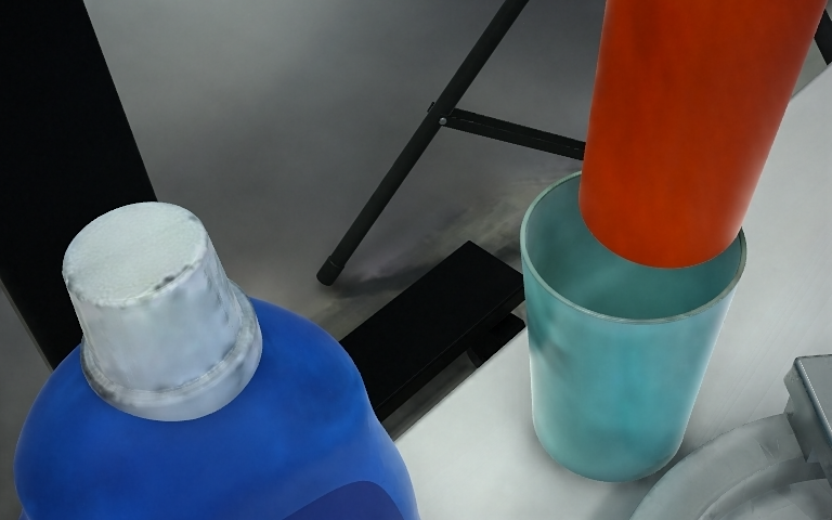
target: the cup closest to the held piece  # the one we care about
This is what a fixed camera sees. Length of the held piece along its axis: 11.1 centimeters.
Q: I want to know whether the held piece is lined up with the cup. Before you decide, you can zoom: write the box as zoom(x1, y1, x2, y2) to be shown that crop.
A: zoom(362, 0, 832, 470)
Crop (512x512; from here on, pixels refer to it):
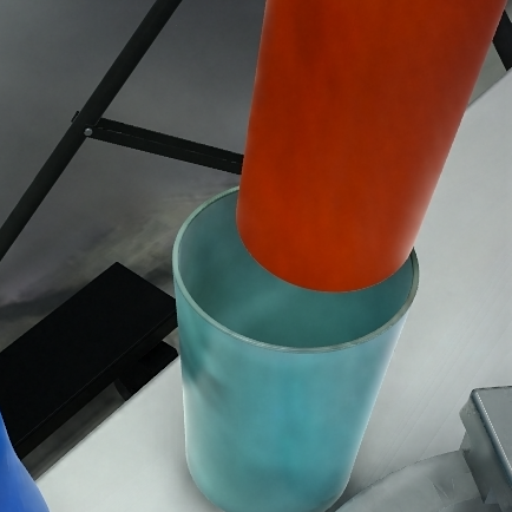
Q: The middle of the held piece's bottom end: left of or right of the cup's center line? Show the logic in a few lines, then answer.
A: Lower end at (323, 223), cup at (293, 258)
Gap along the axis ≈ 4.4 mm
Pushed straight in, it lands at (321, 239)
Its miss has a component of 24.7 px right
Scale that way ≈ 5.25 px/mm
Offset = 24.7 / 5.25 = 4.7 mm
=> right
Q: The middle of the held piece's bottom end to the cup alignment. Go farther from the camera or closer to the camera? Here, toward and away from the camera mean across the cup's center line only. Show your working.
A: Lower end at (323, 223), cup at (293, 258)
Gap along the axis ≈ 4.4 mm
Pushed straight in, it lands at (321, 239)
Its miss has a component of 22.3 px farther from the camera
Scale that way ≈ 3.57 px/mm
Offset = 22.3 / 3.57 = 6.2 mm
=> closer
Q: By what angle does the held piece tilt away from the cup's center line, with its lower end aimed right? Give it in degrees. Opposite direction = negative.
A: -4
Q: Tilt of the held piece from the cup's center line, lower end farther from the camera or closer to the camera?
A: farther
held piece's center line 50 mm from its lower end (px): (376, 19)
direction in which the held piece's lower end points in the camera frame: [0.04, 0.59, 0.81]
